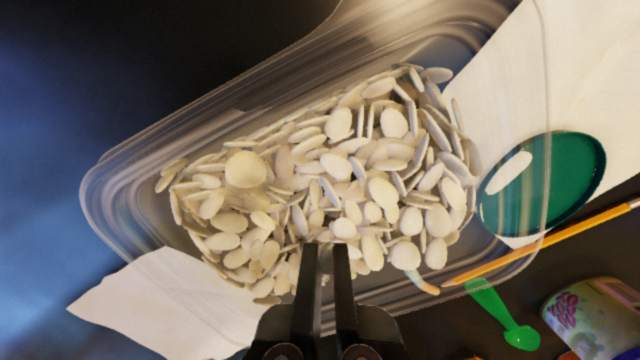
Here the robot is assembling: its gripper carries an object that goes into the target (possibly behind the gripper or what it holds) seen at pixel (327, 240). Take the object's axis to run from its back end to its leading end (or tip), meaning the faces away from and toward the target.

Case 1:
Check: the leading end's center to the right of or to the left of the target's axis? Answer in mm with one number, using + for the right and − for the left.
0.4
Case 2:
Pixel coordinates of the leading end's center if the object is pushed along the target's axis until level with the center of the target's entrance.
(329, 254)
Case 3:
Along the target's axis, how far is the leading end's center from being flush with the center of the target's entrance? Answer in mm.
1.9 mm
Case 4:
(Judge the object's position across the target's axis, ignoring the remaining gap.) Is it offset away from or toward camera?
Away
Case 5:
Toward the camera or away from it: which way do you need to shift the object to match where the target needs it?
Toward
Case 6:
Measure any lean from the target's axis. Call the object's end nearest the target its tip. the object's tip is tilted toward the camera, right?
yes
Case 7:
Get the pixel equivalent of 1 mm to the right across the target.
2.2
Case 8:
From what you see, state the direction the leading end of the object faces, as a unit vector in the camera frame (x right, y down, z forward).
[-0.04, -0.51, 0.86]
